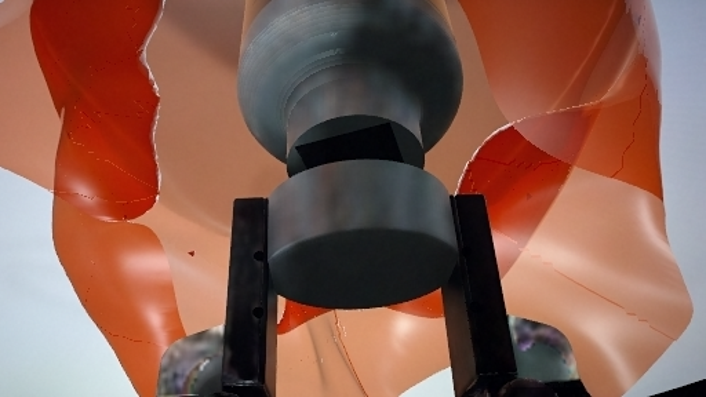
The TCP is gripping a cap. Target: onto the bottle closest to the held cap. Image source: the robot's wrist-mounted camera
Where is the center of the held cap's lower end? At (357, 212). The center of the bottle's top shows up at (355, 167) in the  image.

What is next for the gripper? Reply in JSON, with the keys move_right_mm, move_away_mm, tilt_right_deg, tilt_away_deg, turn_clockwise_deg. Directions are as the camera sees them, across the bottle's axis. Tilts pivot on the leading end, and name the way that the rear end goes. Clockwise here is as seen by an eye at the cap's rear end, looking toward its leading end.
{"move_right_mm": 0.4, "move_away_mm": -1.5, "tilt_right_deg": 0, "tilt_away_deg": -9, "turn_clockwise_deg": 0}

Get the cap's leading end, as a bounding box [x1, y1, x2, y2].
[264, 159, 449, 253]

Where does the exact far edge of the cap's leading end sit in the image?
(360, 252)

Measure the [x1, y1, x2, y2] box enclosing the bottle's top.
[286, 114, 425, 210]

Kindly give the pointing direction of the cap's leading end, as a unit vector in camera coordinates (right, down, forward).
[-0.06, -0.85, 0.52]

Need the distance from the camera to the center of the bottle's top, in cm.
13.3 cm

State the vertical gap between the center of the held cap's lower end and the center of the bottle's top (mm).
12

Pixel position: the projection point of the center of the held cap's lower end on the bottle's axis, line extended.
(359, 207)

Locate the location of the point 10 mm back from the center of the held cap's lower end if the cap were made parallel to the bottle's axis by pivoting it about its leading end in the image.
(360, 251)

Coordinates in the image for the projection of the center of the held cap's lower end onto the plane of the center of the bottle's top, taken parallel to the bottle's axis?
(354, 171)
